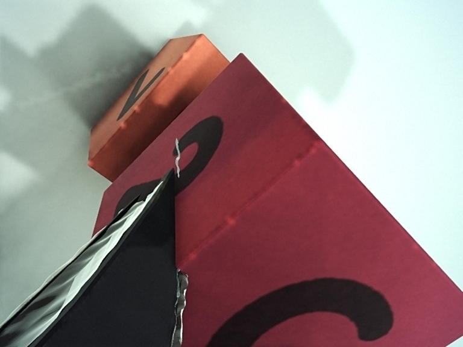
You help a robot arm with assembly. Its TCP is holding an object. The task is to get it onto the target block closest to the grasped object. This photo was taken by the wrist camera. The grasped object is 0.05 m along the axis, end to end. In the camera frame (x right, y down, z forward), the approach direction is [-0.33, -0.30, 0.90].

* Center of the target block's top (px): (207, 154)
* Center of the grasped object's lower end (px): (236, 184)
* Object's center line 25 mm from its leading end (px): (256, 242)
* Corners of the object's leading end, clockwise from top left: (240, 51), (356, 177), (233, 278), (103, 191)
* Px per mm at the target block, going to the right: 3.1
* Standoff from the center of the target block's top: 16.8 mm
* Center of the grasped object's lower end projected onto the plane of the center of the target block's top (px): (218, 166)
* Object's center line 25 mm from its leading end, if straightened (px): (276, 222)

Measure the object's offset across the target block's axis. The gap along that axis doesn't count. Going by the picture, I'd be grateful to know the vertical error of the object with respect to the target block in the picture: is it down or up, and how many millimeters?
Down, 4.5 mm

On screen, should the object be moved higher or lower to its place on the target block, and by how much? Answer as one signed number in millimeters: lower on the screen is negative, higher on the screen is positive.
+4.5 mm

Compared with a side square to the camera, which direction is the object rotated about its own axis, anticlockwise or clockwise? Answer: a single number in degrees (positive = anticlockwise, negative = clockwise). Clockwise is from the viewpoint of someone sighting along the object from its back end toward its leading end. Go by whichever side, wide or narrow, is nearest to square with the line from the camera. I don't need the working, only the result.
27

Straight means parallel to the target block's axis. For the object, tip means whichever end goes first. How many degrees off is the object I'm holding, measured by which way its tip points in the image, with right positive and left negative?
10°

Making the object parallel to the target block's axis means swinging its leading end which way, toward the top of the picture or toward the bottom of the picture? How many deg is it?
11° down
